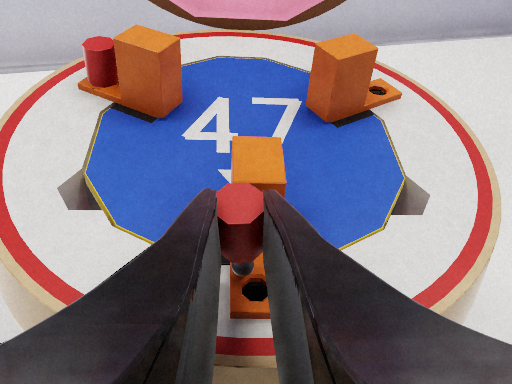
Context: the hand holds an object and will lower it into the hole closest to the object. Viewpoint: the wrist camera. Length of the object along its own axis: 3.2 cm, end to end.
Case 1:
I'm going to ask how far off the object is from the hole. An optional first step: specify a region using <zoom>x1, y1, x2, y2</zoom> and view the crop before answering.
<zoom>130, 160, 300, 330</zoom>
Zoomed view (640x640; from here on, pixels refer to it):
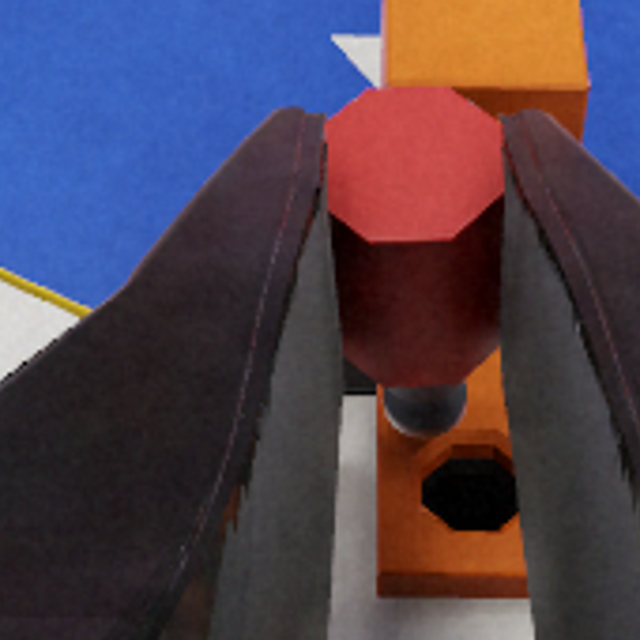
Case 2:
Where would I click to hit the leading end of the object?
(427, 426)
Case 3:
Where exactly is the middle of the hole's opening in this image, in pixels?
(473, 480)
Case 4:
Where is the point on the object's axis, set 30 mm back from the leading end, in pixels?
(409, 175)
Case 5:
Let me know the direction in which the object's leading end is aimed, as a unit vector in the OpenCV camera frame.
[0.02, 0.63, 0.77]
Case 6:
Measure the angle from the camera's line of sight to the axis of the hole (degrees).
37°
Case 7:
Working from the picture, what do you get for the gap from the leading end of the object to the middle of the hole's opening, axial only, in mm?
1.2 mm
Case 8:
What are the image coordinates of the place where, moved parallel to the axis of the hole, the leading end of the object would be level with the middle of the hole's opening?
(426, 436)
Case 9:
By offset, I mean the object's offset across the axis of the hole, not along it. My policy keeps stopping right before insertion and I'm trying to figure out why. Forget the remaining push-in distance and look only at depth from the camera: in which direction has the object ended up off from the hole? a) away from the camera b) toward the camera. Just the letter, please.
a
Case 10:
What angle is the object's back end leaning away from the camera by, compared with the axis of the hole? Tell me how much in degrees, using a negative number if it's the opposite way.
-9
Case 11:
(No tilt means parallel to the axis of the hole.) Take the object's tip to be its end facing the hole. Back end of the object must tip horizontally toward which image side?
Right
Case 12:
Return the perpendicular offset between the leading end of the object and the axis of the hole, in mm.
5.2 mm
